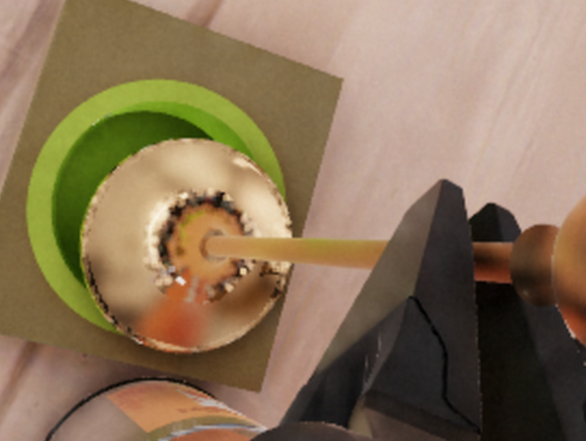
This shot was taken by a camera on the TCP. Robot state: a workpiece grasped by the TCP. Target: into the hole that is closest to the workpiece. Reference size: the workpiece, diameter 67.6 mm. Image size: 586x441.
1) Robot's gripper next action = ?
Shift the workpiece 7.9 mm left and 11.6 mm up in the image. Then slide it straight in.
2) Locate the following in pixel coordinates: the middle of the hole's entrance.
(163, 207)
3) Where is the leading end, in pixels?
(188, 244)
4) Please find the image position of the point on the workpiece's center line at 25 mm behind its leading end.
(209, 245)
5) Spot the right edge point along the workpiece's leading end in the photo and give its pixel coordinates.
(288, 244)
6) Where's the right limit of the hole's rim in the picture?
(266, 209)
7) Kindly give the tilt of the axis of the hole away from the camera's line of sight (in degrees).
12
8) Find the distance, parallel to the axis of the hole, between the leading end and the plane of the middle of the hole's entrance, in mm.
Unclear from nearly end-on: probably 0 to 13 mm. A side view would settle it.
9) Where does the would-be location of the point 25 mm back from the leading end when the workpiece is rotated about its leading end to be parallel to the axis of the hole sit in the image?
(209, 244)
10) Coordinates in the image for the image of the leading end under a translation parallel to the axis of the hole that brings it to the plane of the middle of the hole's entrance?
(187, 244)
